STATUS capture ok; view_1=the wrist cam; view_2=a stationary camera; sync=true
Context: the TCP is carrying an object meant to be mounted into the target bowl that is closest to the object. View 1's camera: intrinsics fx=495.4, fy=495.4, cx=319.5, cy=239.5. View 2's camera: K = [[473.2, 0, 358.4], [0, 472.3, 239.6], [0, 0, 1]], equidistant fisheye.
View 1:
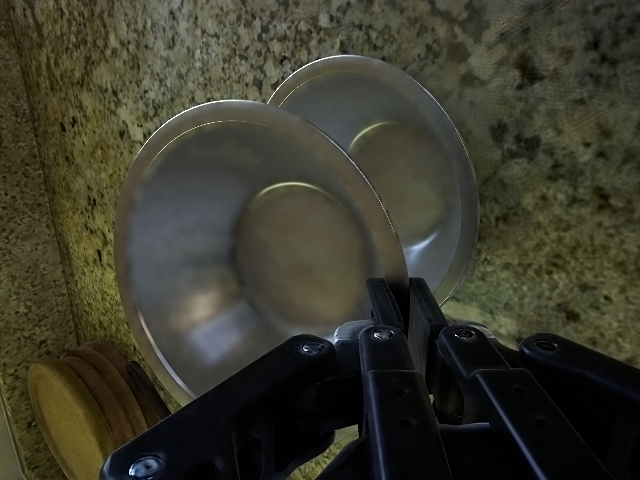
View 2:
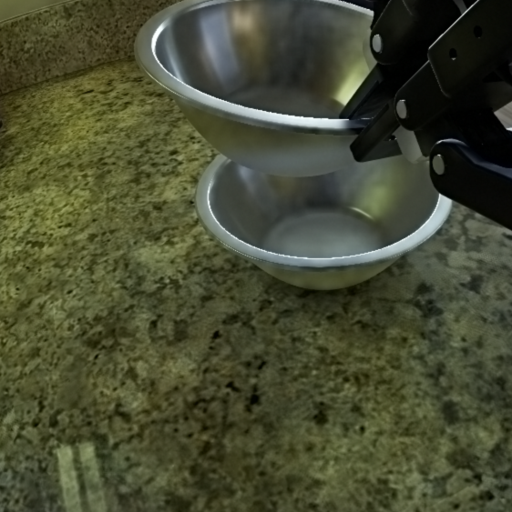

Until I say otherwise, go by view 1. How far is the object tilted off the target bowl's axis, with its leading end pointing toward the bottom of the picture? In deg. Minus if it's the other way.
1
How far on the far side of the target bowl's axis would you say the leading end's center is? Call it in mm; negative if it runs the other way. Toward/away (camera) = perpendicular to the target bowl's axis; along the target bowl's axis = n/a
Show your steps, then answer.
View 1: leading end at [300, 258], target bowl at [344, 202]
View 2: leading end at [285, 130], target bowl at [323, 178]
Let g be the gap along the axis, d the offset away from view 1's camera, and s the offset downward in view 1
s ≈ 17.4 mm
In view 1 it looks 28.7 mm out along the axis: 0.64 g + 0.77 d - 0.04 s = 28.7
In view 2 it looks -18.3 mm across the axis (right is positive): -0.8 d - 0.61 s = -18.3
Solving: g = 34.4 mm, d = 9.6 mm
Answer: 9.6
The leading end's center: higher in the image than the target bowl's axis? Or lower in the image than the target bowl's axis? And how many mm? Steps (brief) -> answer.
Leading end at [300, 258], target bowl at [344, 202]
Gap along the axis ≈ 34.3 mm
Pushed straight in, it lands at [343, 238]
Its miss has a component of 33.6 px toward the bottom of the picture
Scale that way ≈ 1.94 px/mm
Offset = 33.6 / 1.94 = 17.3 mm
Answer: lower, 17.3 mm
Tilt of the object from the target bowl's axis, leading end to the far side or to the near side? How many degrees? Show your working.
If it were straight, the object would be seen about 47° from end-on
It's seen about 34° from end-on
Its rear end leans 47 - 34 = 13° to the near side, so its leading end points to the far side
Answer: far side, 13°
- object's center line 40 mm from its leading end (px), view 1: [249, 280]
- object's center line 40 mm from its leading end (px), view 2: [297, 56]
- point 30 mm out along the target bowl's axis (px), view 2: [322, 129]
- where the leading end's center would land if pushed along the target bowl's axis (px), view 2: [289, 187]
